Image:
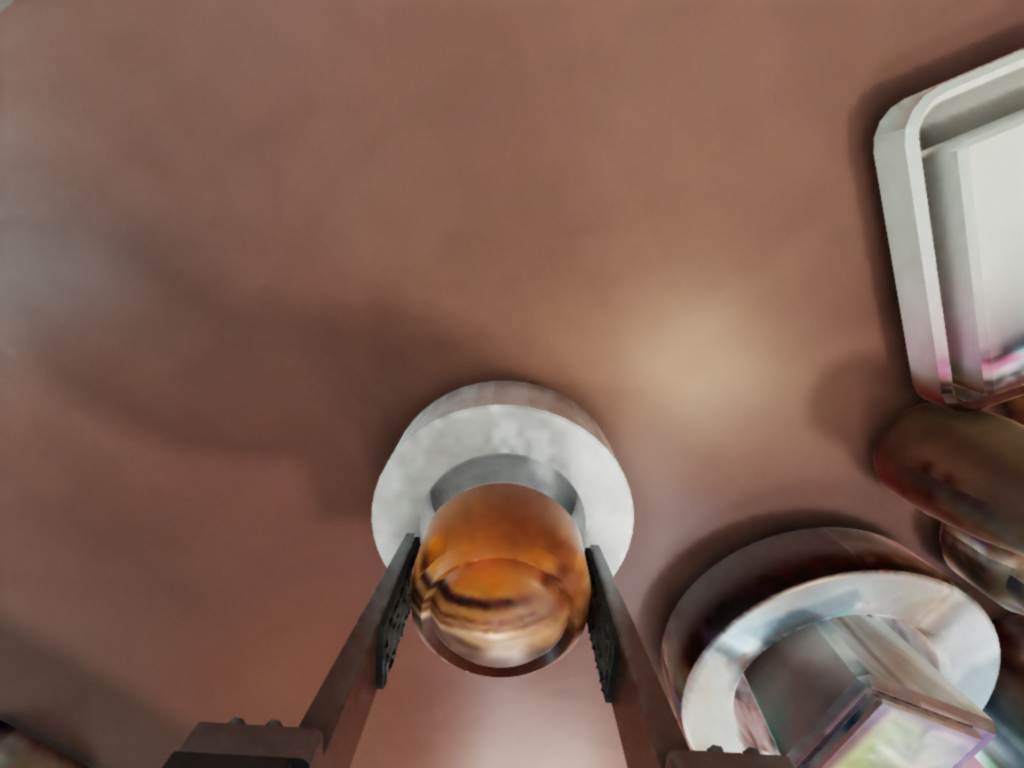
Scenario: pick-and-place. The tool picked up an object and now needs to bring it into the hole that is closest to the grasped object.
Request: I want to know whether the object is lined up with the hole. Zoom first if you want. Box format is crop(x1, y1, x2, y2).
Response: crop(330, 290, 670, 630)
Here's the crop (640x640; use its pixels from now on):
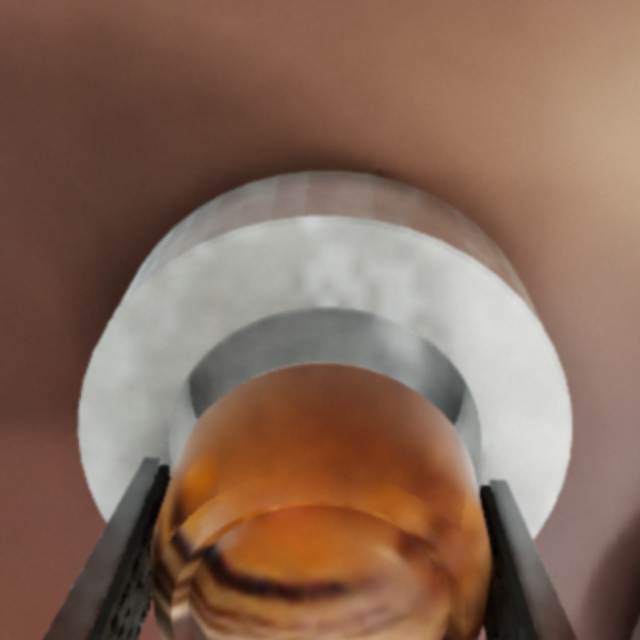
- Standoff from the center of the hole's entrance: 3 mm
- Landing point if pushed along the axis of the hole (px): (325, 470)
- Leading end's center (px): (325, 479)
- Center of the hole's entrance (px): (325, 447)
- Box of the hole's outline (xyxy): [169, 307, 480, 571]
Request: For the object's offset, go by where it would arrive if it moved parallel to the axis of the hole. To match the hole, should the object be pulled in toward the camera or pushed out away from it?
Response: Pulled in
